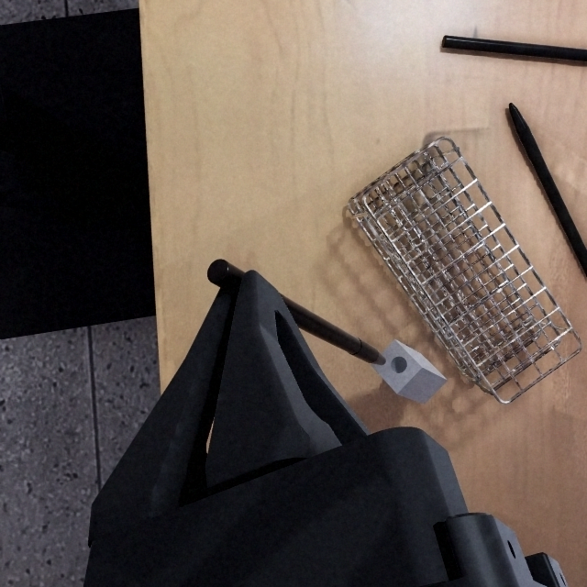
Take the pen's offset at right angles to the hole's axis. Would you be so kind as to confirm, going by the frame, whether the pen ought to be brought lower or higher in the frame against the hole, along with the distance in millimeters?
Higher, 2 mm

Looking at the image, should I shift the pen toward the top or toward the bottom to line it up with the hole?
Shift it toward the top of the image.

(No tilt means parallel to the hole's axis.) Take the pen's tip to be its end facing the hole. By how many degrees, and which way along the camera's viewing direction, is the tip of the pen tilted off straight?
4° away from the camera

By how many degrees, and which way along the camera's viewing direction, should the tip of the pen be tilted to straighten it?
4° toward the camera

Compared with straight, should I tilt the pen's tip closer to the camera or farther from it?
Closer to the camera.

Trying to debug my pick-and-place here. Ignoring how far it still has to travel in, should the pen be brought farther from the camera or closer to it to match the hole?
Farther

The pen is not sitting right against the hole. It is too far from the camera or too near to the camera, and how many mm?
Too near to the camera, by 5 mm.

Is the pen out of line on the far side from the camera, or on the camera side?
On the camera side, 5 mm.
